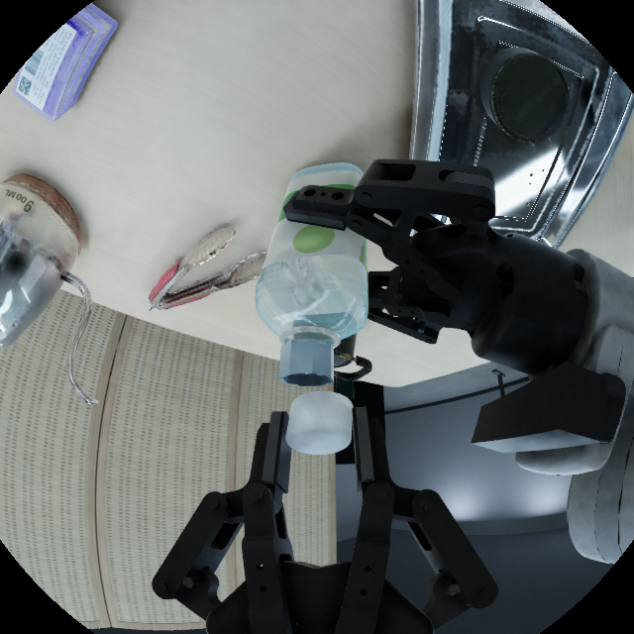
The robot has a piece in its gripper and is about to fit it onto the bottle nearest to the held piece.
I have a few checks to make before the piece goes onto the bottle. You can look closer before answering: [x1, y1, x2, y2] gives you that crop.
[270, 330, 400, 460]
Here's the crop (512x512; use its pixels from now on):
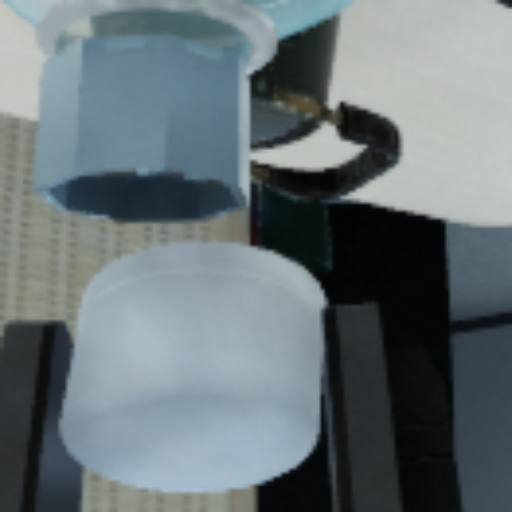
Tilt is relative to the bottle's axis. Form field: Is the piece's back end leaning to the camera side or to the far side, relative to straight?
The back end leans 23.9° to the camera side.
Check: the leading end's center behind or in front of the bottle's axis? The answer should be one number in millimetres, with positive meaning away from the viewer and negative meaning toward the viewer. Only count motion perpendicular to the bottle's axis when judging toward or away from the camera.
10.7
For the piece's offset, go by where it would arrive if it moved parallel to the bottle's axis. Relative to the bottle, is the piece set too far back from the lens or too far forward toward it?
Too far back from the lens, 10.7 mm.
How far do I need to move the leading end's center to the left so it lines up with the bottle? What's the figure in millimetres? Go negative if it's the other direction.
7.9
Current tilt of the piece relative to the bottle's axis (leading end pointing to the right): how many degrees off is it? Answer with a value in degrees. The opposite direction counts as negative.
0.3
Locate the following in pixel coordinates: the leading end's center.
[203, 310]
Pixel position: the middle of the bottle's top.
[144, 199]
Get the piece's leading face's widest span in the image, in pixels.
244
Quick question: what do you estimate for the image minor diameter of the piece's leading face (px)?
129
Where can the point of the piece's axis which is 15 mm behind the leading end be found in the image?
[202, 410]
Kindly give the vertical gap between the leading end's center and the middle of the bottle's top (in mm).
12.4
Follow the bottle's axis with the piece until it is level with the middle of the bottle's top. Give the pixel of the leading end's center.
[204, 220]
